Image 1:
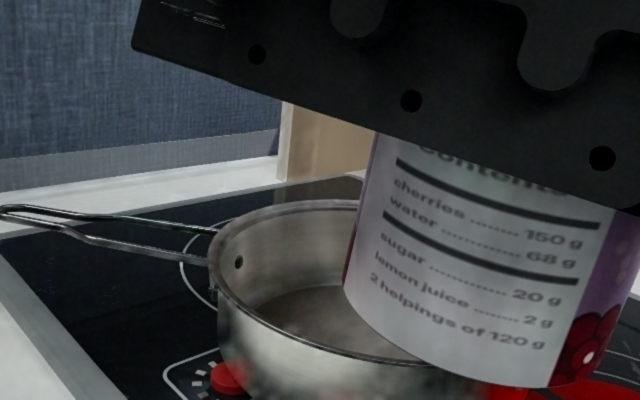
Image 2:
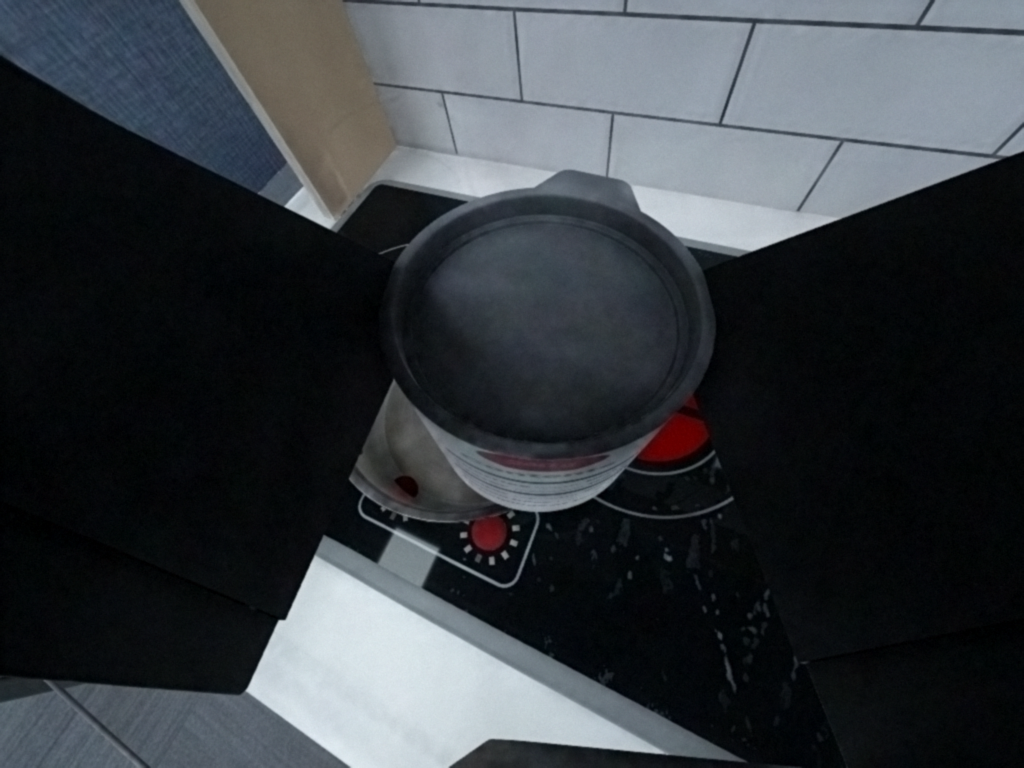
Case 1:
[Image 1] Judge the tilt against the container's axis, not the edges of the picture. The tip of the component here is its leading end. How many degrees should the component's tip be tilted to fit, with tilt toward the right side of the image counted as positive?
4.8°

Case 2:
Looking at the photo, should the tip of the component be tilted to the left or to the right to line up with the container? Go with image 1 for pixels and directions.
To the right.

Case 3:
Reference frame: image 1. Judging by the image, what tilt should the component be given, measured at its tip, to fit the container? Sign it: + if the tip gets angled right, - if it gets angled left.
4.8°

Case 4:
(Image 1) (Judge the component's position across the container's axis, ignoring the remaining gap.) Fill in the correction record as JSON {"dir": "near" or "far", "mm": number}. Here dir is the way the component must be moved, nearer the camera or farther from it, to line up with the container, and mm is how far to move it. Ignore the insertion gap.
{"dir": "far", "mm": 20.3}

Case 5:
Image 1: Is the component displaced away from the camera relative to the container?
No

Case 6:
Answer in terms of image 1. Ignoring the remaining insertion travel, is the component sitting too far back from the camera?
No.

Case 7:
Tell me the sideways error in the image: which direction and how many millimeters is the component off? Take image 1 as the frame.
Right, 23.3 mm
